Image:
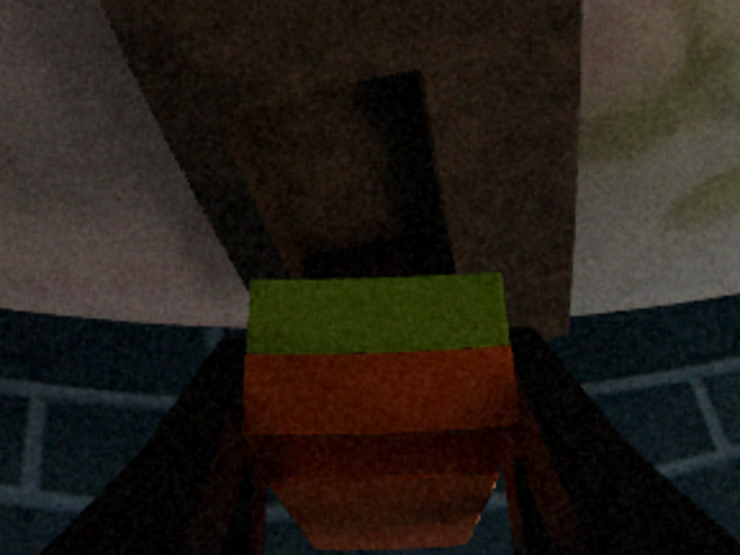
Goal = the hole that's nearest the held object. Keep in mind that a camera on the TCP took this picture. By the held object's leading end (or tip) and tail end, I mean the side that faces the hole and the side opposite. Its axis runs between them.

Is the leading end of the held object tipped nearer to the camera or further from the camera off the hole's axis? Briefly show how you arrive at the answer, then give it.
If it were straight, the held object would be seen about 65° from end-on
It's seen about 69° from end-on
Its tail end leans 69 - 65 = 4° further from the camera, so its leading end points nearer to the camera
Answer: Nearer

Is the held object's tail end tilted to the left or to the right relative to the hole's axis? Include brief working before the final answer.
Leading end at (382, 368)
20 mm back along its center line: (386, 491)
If it were straight, that would be at (402, 488)
The difference has a component of 16.3 px to the left
At about 7.15 px/mm, that's 16.3 / 7.15 = 2.3 mm
Its tail end leans asin(2.3 / 20) = 7° that way, so its leading end points to the right
Answer: Left

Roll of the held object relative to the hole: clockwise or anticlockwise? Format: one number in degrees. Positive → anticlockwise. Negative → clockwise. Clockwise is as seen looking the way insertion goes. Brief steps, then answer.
Across its leading end, its midline runs from (282, 369) to (482, 363)
Matched to the hole, that would run from (284, 374) to (482, 358)
So it's rolled about 7° clockwise
Answer: -7

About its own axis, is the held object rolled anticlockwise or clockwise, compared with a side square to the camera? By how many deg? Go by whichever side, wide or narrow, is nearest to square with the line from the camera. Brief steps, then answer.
Across its leading end, its midline runs from (282, 369) to (482, 363)
Square to the camera, that would run from (281, 369) to (482, 363)
So it's rolled about 1° anticlockwise
Answer: Anticlockwise, 1°

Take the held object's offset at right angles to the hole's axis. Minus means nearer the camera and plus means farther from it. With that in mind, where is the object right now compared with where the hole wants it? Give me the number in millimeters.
+1.6 mm

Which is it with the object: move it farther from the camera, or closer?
Move it closer to the camera, 1.6 mm.
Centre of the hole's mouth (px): (354, 213)
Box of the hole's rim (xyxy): [213, 68, 458, 312]
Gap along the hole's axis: 29.7 mm
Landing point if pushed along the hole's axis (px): (358, 218)
